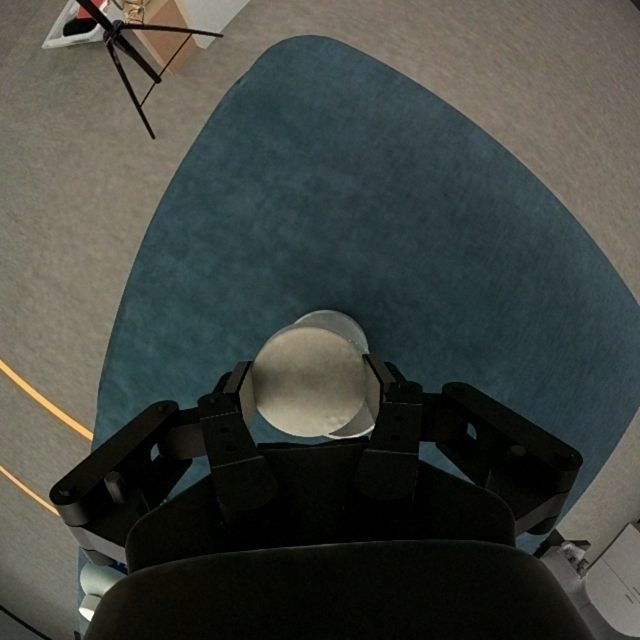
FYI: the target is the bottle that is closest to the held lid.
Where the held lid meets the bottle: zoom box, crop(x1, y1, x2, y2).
crop(130, 210, 450, 530)
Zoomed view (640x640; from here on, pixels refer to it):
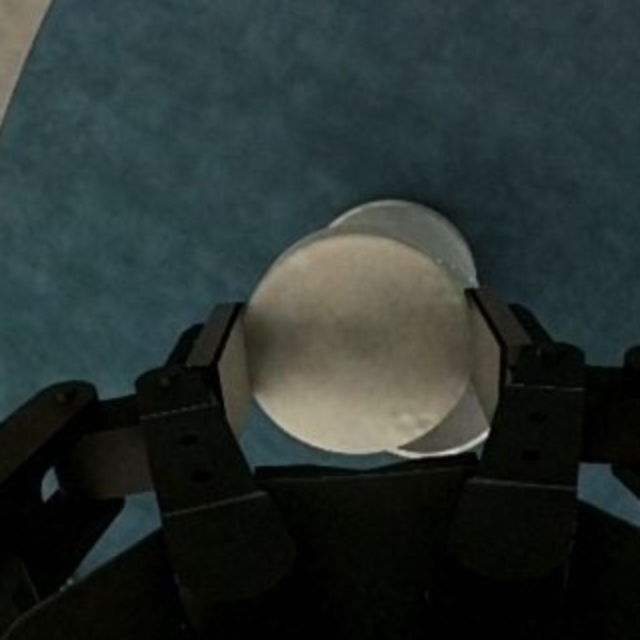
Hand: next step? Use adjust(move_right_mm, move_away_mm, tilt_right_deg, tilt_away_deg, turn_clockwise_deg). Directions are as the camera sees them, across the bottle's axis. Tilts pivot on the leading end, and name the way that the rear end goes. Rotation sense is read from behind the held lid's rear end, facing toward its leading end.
adjust(16.3, 23.1, 0, 4, 0)
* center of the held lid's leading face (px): (356, 325)
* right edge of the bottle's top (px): (519, 364)
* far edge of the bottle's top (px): (447, 456)
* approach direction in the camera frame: [-0.07, -0.21, 0.97]
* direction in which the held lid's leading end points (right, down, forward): [-0.05, -0.15, 0.99]
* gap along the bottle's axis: 2.7 mm
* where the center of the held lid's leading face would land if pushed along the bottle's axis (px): (356, 322)
